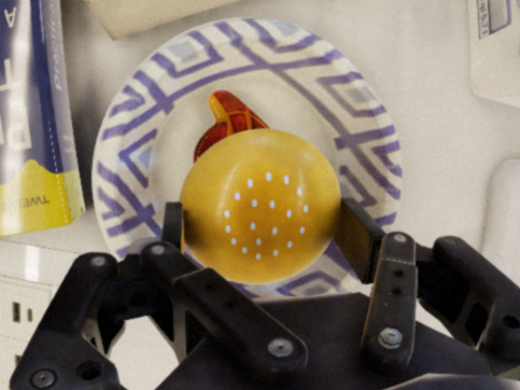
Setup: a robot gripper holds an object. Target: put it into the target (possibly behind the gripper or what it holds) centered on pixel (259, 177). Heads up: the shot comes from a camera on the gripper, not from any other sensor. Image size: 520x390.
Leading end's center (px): [261, 209]
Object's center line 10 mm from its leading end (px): [265, 219]
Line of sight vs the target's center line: 11°
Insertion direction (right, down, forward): [-0.07, -0.12, 0.99]
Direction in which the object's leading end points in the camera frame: [-0.07, -0.33, 0.94]
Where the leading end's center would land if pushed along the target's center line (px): [257, 206]
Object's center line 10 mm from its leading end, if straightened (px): [265, 213]
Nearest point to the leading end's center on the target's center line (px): [262, 179]
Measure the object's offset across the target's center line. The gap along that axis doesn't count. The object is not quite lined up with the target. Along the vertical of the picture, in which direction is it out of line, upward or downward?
Downward
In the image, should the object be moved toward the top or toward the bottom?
Top
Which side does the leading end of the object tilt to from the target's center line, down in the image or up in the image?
Up
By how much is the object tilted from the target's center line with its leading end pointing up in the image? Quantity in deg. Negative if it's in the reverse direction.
13
